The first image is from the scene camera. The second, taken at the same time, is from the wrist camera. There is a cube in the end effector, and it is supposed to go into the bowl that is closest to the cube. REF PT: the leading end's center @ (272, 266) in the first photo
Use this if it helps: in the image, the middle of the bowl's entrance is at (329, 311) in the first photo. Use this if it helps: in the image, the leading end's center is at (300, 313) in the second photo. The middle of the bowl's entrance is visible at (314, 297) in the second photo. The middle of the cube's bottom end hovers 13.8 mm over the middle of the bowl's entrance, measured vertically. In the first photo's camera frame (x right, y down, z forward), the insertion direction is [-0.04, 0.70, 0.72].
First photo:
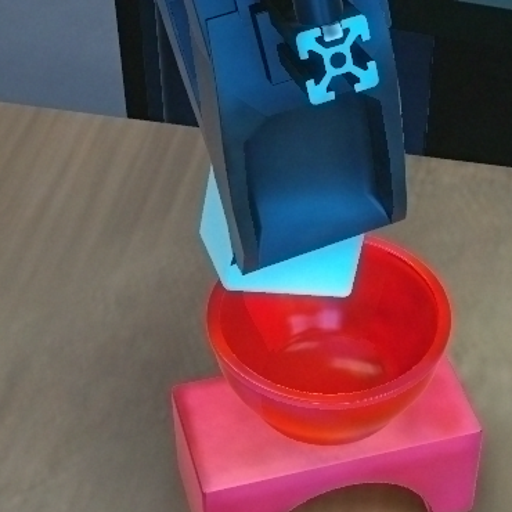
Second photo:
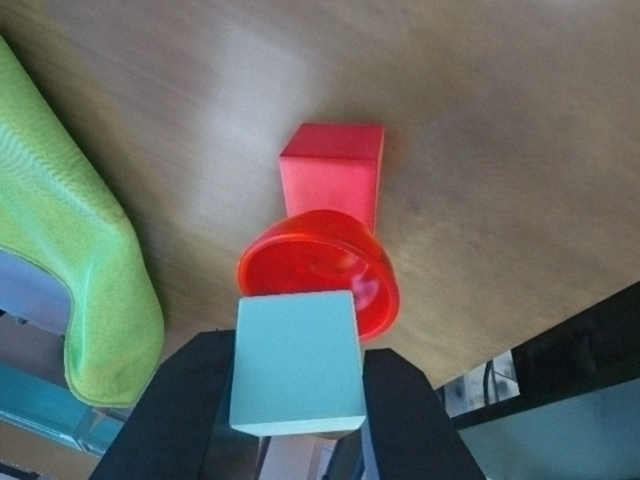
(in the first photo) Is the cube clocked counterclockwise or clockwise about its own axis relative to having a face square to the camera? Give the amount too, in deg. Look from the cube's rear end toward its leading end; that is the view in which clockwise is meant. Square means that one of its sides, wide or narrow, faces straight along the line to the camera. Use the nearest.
18° counterclockwise

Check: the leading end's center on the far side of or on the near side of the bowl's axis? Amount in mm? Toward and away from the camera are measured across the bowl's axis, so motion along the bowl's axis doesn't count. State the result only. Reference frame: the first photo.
2.3 mm to the near side

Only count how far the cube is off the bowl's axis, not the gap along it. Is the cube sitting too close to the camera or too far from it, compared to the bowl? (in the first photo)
Too close

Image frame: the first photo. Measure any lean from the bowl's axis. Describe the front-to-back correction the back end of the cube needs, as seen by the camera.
Leaning toward the camera

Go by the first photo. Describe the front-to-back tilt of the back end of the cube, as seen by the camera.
Leaning away from the camera

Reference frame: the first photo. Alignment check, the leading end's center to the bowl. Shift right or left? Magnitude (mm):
10.7 mm right
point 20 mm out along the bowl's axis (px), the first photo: (331, 233)
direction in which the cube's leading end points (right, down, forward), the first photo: [-0.21, 0.88, 0.43]
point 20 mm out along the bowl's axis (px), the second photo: (295, 361)
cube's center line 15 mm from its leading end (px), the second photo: (302, 382)
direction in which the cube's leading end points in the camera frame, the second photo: [-0.06, -0.82, 0.56]
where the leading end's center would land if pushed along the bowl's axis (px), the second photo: (314, 271)
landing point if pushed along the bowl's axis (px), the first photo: (273, 319)
